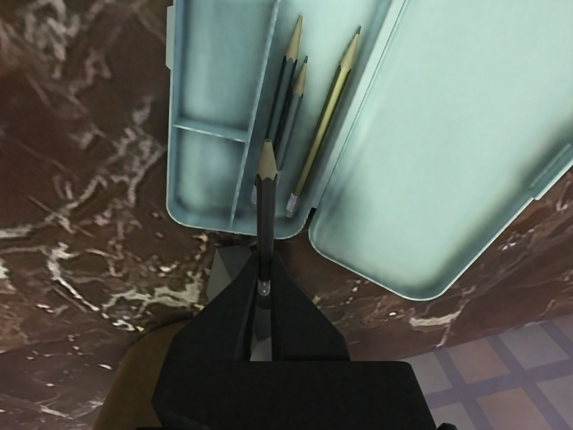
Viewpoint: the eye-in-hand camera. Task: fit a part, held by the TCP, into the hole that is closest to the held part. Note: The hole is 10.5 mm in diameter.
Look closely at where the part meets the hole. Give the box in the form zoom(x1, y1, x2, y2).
zoom(220, 230, 320, 330)
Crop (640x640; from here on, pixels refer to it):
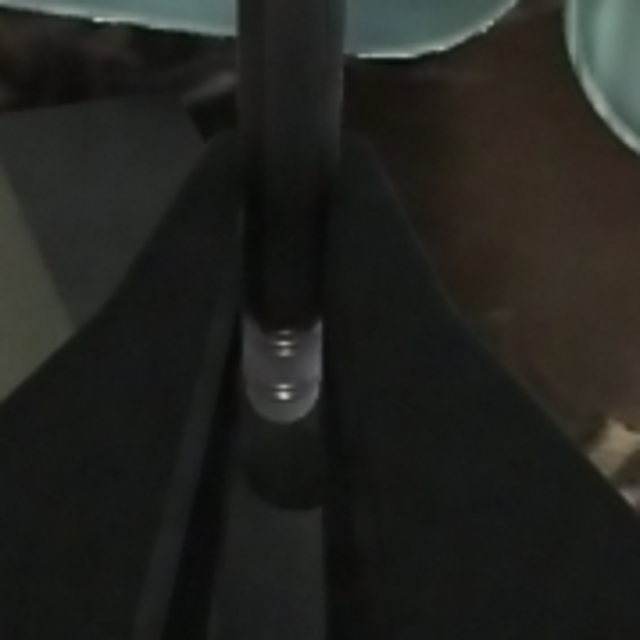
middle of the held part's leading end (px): [282, 392]
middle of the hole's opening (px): [290, 465]
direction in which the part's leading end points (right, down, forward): [-0.07, 0.69, 0.72]
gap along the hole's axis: 8.8 mm
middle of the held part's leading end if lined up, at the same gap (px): [314, 410]
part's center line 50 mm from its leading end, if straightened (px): [441, 8]
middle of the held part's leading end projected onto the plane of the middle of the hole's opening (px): [260, 448]
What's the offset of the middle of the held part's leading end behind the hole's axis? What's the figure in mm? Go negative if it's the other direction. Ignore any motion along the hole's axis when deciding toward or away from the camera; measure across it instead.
0.5
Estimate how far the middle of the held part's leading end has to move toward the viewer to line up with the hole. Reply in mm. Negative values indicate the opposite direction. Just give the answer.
0.5
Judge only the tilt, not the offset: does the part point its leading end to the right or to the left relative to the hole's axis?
right
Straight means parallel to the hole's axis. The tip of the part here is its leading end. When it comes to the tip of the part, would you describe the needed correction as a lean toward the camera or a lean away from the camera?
Toward
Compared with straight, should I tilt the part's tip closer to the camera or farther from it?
Closer to the camera.
